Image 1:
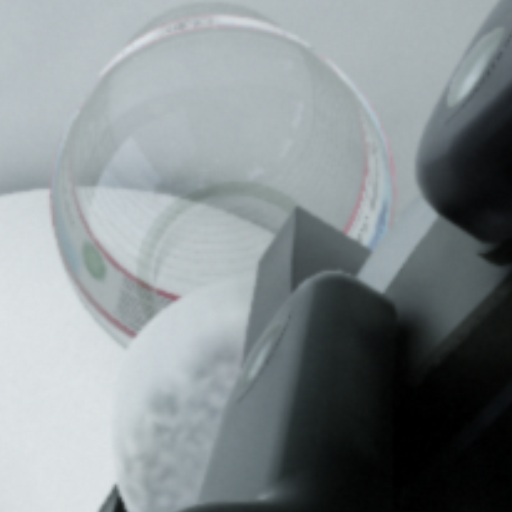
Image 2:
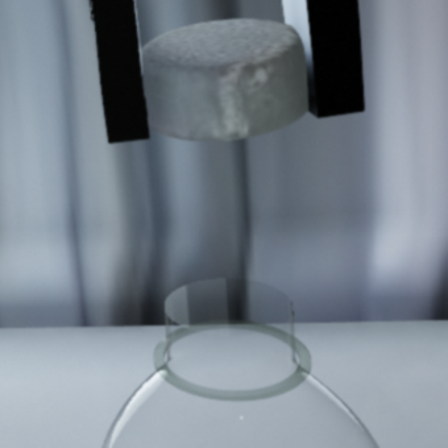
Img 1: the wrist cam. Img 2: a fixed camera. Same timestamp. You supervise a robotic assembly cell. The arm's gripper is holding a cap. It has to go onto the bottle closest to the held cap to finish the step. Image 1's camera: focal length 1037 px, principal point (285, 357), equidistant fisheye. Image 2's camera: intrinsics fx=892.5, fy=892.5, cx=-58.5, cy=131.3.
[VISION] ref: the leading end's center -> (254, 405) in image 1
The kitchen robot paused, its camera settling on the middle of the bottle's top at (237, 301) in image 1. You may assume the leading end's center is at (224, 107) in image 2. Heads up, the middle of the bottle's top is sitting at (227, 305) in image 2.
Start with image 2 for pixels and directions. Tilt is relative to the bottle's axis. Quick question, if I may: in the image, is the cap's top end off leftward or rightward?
It is off 2° leftward.

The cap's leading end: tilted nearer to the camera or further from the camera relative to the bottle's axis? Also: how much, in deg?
Further, 7°

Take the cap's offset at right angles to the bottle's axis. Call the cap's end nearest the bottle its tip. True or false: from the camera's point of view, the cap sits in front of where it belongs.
False

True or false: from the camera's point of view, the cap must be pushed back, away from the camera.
False
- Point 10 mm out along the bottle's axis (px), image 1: (241, 328)
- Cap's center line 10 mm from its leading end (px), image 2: (218, 52)
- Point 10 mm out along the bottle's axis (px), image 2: (223, 254)
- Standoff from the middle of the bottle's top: 36.9 mm
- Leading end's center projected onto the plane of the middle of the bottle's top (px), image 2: (235, 301)
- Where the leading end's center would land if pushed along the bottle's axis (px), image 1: (237, 287)

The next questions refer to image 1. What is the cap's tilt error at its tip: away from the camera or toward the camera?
The tip is off by 7° toward the camera.

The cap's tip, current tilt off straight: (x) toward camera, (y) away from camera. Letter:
x
